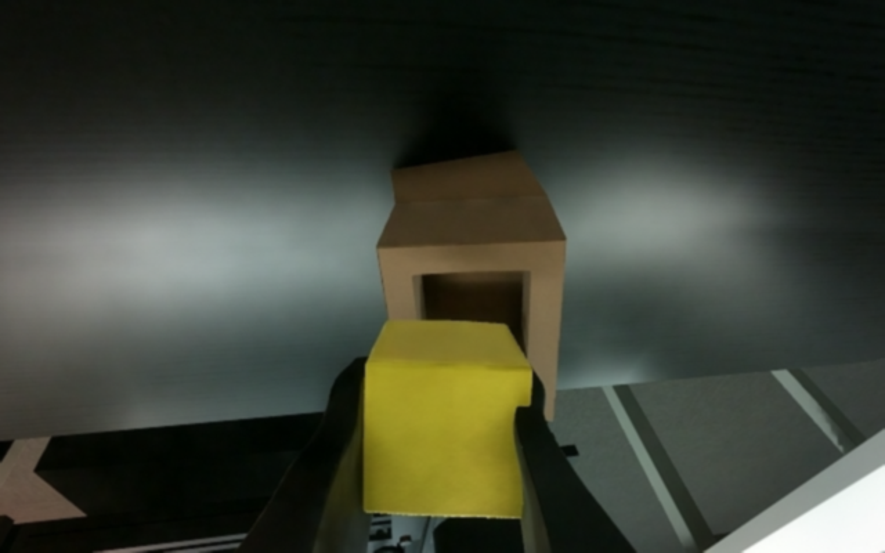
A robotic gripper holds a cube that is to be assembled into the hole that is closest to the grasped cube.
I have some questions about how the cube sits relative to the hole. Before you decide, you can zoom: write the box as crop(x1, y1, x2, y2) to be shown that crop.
crop(300, 123, 730, 553)
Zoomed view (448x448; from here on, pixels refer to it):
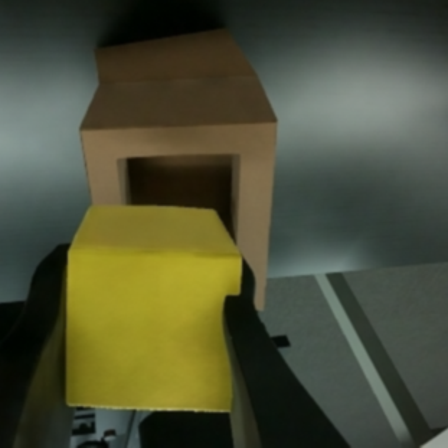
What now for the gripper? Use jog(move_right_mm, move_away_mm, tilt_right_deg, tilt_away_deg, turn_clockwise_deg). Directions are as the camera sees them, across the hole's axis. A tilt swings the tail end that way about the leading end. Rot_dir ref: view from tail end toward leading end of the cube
jog(7.9, -0.8, -2, 21, -5)
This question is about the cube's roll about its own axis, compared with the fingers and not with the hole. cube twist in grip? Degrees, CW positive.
+5°
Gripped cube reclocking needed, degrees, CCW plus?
+5°
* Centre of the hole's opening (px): x=179, y=205
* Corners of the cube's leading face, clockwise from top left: x=89, y=203, x=216, y=207, x=210, y=325, x=88, y=321
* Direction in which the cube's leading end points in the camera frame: [0.02, -0.16, 0.99]
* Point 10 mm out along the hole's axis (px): x=179, y=224
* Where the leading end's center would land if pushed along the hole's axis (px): x=155, y=206
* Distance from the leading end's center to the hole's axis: 7.9 mm
